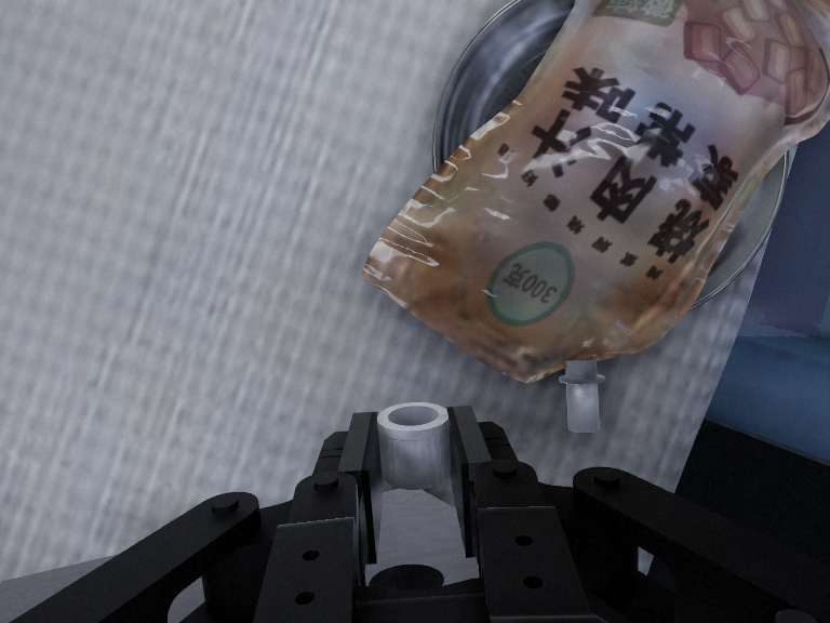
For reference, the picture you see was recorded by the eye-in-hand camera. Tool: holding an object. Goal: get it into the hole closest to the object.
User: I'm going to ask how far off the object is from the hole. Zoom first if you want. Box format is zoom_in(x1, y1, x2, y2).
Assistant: zoom_in(270, 283, 610, 623)
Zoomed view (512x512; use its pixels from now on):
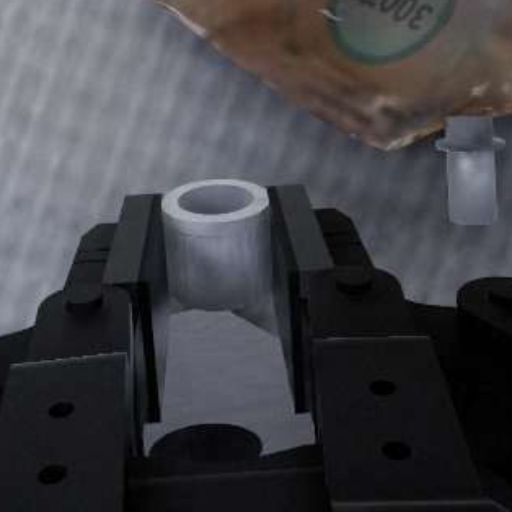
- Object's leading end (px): (220, 286)
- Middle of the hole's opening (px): (205, 449)
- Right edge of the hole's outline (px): (262, 444)
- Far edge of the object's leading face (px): (218, 262)
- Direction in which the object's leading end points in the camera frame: [0.05, 0.98, 0.21]
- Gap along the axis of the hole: 27.2 mm
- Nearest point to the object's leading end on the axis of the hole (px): (194, 294)
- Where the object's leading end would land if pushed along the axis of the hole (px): (232, 438)
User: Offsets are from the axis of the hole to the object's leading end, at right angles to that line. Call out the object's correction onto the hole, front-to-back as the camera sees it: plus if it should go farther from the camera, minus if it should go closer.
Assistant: -3.3 mm
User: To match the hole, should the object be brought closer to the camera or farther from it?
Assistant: Closer
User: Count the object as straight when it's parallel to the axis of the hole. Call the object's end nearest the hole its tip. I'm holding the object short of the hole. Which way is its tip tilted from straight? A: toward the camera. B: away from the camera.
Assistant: B
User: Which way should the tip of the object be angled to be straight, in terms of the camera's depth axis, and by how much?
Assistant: Toward the camera, 12°
